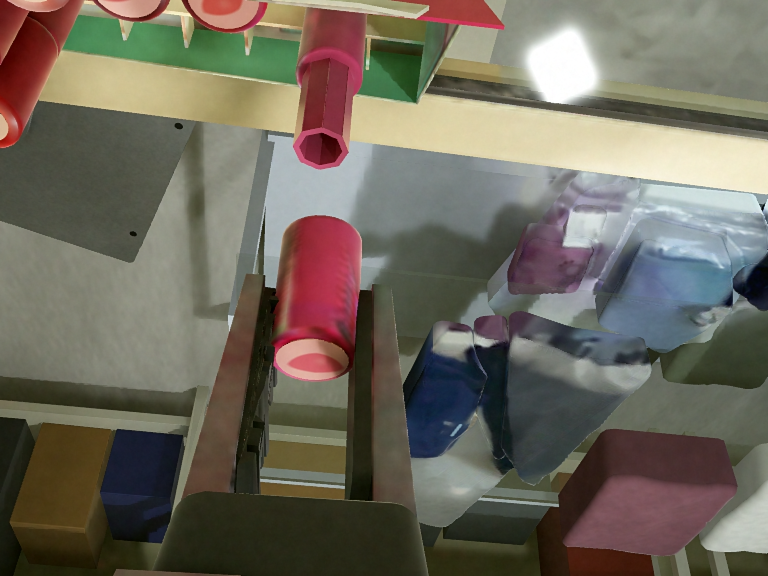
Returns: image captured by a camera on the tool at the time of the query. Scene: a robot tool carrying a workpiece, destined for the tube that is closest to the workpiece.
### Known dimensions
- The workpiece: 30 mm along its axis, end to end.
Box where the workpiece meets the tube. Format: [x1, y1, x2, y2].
[130, 100, 500, 470]
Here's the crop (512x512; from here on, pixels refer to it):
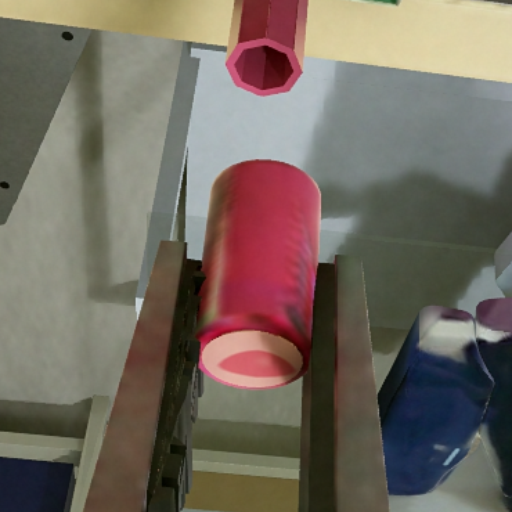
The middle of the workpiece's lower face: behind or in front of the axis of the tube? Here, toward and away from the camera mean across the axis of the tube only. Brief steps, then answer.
Leading end at (266, 195), tube at (264, 68)
Gap along the axis ≈ 27.0 mm
Pushed straight on, it lands at (278, 77)
Its miss has a component of 7.9 px away from the viewer
Scale that way ≈ 4.52 px/mm
Offset = 7.9 / 4.52 = 1.7 mm
Final answer: Behind
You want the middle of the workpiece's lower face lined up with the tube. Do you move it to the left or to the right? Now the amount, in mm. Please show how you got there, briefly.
Leading end at (266, 195), tube at (264, 68)
Gap along the axis ≈ 27.0 mm
Pushed straight on, it lands at (278, 77)
Its miss has a component of 14.7 px to the right
Scale that way ≈ 5.98 px/mm
Offset = 14.7 / 5.98 = 2.5 mm
Final answer: Left, 2.5 mm
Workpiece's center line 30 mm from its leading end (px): (252, 359)
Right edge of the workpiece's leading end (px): (321, 201)
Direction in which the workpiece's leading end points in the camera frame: [0.02, -0.78, 0.62]
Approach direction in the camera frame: [0.03, -0.77, 0.64]
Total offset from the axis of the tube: 3.0 mm
